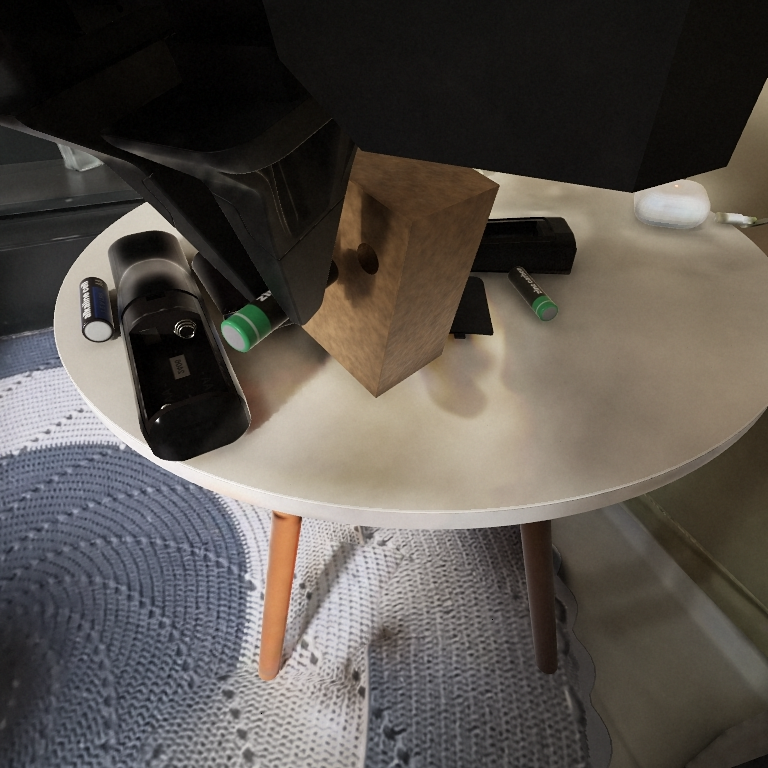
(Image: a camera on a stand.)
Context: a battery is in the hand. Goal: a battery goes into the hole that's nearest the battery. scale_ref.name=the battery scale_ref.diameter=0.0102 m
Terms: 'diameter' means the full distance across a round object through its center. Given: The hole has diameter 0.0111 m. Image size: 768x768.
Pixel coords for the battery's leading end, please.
(329, 266)
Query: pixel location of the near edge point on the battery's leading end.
(338, 261)
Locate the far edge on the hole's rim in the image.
(359, 262)
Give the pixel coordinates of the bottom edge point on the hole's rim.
(374, 274)
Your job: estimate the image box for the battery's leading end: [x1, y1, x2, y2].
[317, 252, 341, 279]
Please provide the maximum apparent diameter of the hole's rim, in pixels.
33
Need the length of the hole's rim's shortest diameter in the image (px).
19
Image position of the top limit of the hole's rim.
(361, 243)
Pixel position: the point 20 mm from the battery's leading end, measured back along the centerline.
(290, 295)
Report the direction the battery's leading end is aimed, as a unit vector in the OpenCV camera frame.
[0.53, -0.60, 0.60]
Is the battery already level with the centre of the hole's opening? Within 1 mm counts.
No
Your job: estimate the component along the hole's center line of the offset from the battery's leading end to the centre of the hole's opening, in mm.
13
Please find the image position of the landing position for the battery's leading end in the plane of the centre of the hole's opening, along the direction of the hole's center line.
(358, 253)
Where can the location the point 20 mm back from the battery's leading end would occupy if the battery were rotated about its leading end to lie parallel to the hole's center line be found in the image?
(278, 288)
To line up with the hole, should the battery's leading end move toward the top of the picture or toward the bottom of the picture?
Down
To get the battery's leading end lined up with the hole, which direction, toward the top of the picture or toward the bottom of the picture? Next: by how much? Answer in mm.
3 mm down
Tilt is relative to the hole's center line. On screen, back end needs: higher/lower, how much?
Higher, 10°
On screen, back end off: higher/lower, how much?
Lower, 10°
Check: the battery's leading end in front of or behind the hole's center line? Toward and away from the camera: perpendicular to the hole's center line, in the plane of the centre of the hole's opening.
Behind
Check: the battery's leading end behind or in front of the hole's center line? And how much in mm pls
4 mm behind
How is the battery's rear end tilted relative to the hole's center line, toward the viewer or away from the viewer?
Toward
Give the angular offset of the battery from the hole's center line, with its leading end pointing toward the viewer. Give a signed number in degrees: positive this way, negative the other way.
-11
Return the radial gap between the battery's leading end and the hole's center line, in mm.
5
